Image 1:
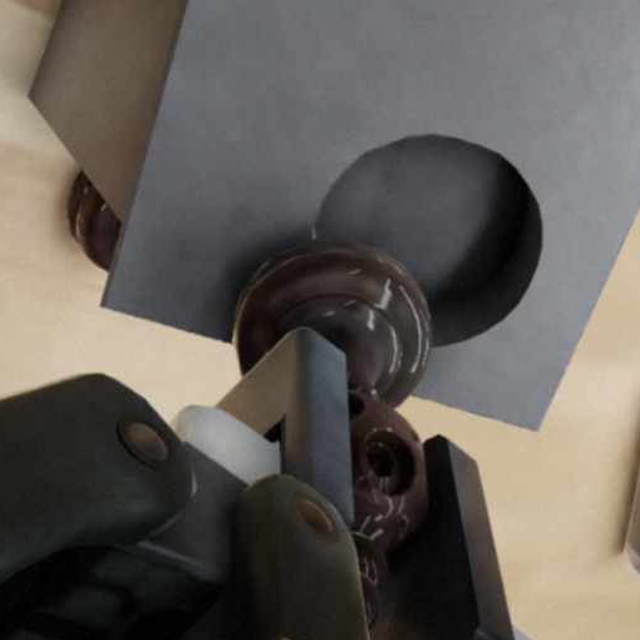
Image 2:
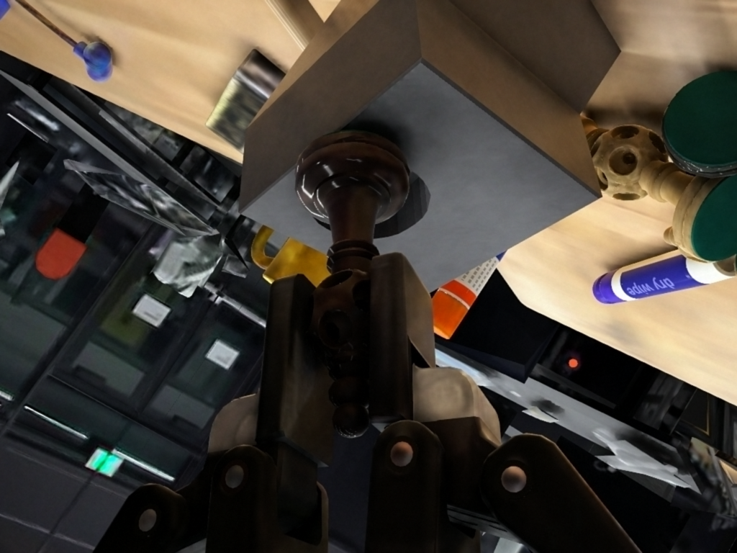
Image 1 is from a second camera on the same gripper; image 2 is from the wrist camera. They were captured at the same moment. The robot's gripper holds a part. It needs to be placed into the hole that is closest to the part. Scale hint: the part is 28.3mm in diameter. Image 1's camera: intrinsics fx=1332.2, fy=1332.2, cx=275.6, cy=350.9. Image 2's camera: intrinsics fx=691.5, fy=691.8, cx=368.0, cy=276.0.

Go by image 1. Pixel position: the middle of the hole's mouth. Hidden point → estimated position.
(426, 245)
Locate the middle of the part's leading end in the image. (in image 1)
(331, 324)
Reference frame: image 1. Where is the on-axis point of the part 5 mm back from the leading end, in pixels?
(332, 339)
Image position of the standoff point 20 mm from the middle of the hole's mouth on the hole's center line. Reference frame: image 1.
(437, 302)
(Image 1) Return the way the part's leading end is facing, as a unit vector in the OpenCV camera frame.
[0.03, -0.46, 0.89]
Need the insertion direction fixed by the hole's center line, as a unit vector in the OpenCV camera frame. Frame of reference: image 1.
[0.03, -0.44, 0.90]
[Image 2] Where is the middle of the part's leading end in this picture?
(352, 168)
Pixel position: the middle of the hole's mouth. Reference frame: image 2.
(369, 202)
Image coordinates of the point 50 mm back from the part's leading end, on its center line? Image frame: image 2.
(353, 347)
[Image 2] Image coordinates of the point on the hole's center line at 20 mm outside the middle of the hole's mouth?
(371, 263)
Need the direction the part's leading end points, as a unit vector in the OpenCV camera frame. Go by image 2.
[-0.02, -0.83, 0.55]
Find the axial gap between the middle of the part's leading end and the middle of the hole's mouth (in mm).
3.0 mm
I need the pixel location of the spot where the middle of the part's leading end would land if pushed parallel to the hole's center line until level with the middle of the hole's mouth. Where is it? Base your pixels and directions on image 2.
(351, 160)
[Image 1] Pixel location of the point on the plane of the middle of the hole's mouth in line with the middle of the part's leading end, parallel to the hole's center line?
(331, 315)
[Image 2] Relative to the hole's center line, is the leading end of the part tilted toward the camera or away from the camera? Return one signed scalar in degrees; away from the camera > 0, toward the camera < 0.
+1
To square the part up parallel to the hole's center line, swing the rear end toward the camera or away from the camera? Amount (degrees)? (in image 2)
away, 1 deg
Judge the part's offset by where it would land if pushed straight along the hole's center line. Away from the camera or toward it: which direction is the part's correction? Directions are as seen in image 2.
Away from the camera.
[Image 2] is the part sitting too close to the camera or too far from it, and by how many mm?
too close to the camera, 17.1 mm
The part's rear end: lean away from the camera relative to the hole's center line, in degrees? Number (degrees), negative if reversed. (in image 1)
+1
